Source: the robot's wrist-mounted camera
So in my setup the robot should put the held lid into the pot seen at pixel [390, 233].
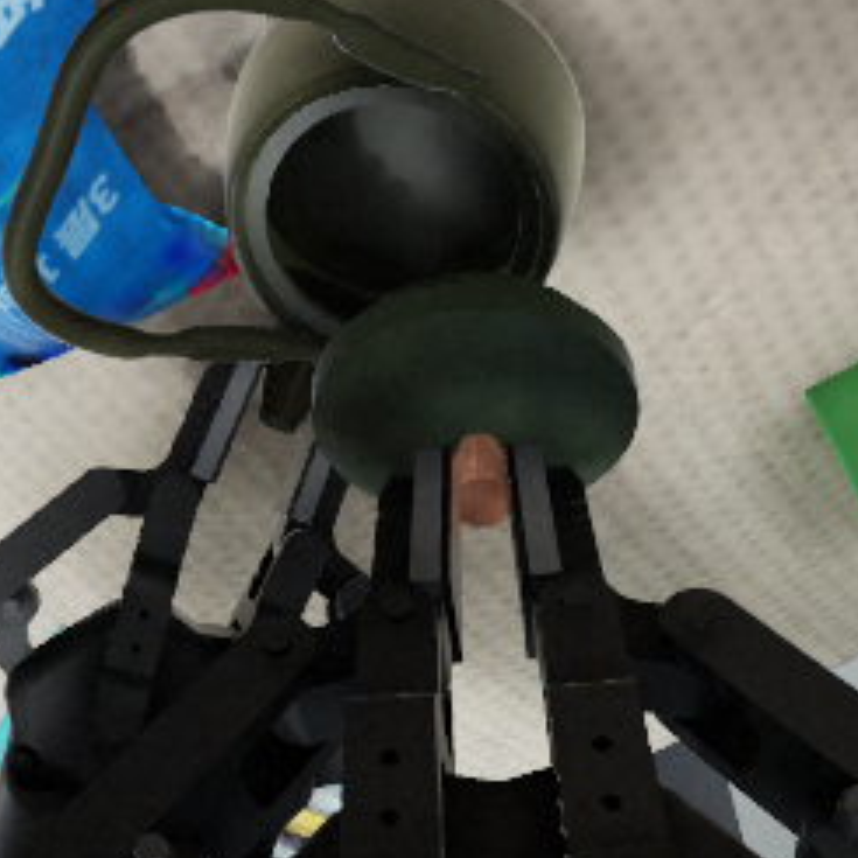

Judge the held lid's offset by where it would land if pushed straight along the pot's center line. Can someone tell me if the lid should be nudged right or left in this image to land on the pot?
It should be nudged left.
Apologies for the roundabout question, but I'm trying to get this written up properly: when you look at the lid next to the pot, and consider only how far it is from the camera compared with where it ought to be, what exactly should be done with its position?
Move it closer to the camera
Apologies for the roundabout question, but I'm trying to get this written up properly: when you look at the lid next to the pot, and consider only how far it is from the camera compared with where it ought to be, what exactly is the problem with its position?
It's too far from the camera
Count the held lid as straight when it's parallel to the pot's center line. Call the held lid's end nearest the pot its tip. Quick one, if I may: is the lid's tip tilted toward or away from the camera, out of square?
Toward
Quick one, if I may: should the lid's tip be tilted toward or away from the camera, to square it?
Away
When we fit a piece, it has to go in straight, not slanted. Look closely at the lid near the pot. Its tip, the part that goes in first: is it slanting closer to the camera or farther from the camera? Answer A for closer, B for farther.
A
